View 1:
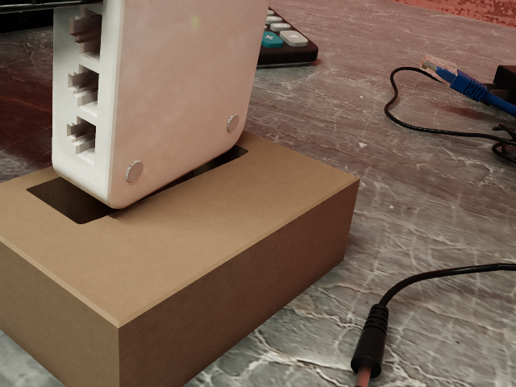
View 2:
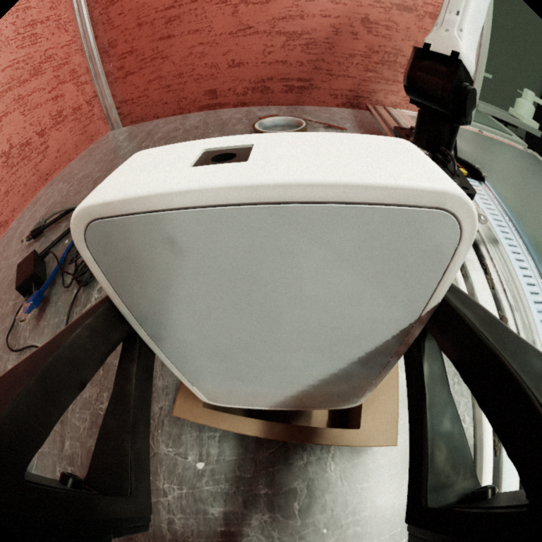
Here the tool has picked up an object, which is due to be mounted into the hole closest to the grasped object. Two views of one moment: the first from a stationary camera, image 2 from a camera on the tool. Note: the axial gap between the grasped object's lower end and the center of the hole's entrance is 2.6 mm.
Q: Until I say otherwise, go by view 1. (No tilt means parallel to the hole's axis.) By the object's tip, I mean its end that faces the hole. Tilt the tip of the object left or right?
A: Right

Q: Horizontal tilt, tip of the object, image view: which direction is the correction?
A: Right

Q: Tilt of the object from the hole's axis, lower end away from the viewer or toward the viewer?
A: Away

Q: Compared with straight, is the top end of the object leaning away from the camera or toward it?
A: Toward

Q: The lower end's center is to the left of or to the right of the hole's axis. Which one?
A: Right

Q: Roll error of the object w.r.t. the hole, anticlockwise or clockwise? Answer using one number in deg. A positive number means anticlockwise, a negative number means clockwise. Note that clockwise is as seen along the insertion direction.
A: +7

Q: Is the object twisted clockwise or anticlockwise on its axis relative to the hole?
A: Anticlockwise

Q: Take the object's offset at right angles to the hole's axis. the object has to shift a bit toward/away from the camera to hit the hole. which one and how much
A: away, 1.0 mm

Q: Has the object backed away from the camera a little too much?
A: No
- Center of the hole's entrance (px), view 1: [149, 168]
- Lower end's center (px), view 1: [157, 163]
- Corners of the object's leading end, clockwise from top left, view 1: [61, 181], [187, 125], [235, 148], [117, 214]
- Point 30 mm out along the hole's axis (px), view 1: [150, 82]
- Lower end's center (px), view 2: [281, 387]
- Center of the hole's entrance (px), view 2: [283, 394]
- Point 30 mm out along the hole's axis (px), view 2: [281, 379]
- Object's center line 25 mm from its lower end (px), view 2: [279, 367]
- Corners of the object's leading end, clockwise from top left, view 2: [220, 363], [345, 365], [349, 409], [214, 406]
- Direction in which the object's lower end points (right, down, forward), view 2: [0.07, 0.70, 0.71]
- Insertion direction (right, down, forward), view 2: [0.07, 0.62, 0.78]
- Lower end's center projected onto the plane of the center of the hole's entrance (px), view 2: [282, 389]
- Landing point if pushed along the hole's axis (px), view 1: [156, 170]

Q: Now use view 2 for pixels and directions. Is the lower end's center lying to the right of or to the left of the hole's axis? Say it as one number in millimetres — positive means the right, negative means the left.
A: -0.7

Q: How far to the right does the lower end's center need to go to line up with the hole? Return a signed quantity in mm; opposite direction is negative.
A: +0.7
